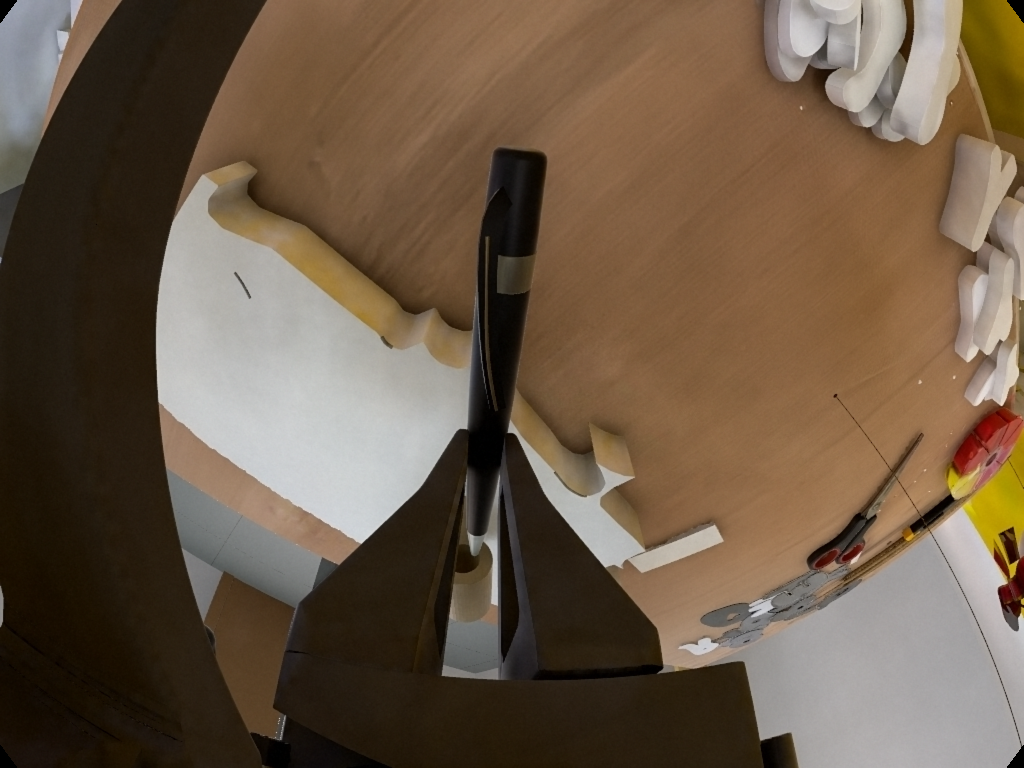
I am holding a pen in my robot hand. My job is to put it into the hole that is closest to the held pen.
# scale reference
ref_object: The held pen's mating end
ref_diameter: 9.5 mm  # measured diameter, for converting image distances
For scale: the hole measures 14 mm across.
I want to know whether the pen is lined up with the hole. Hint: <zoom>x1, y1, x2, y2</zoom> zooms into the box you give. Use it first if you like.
<zoom>420, 510, 520, 610</zoom>
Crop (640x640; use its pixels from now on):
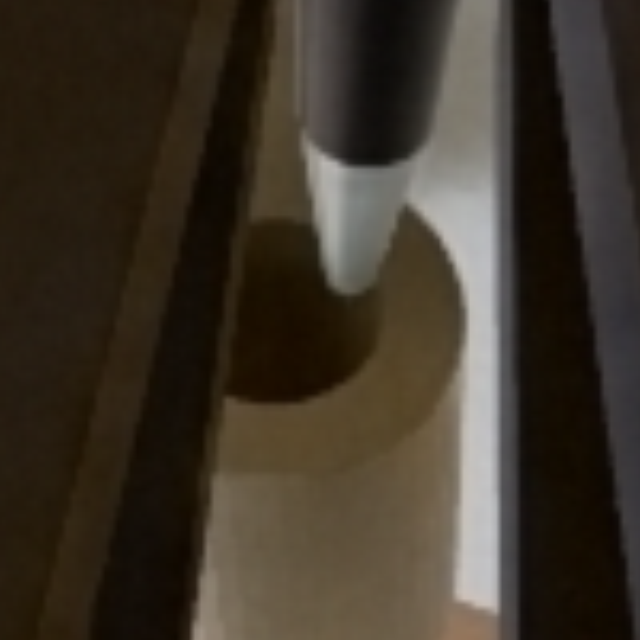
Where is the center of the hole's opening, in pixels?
[273, 310]
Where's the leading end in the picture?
[349, 281]
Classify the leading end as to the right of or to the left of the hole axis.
Right
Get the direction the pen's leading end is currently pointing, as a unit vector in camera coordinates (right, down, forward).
[-0.11, 0.79, 0.60]
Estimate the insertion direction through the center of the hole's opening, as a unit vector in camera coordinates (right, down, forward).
[-0.05, 0.81, 0.59]
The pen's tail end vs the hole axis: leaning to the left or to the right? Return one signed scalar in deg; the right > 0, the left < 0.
3
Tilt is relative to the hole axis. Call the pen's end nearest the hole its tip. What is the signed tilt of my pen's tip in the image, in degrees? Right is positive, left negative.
-3°
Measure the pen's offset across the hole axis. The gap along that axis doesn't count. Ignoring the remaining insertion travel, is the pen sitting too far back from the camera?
Yes.
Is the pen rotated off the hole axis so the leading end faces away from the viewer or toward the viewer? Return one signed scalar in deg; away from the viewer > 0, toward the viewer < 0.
1
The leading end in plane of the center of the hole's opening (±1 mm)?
Yes
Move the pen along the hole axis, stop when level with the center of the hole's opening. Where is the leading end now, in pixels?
[349, 284]
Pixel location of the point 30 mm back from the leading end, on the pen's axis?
[376, 14]
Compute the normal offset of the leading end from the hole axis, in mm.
5.2 mm
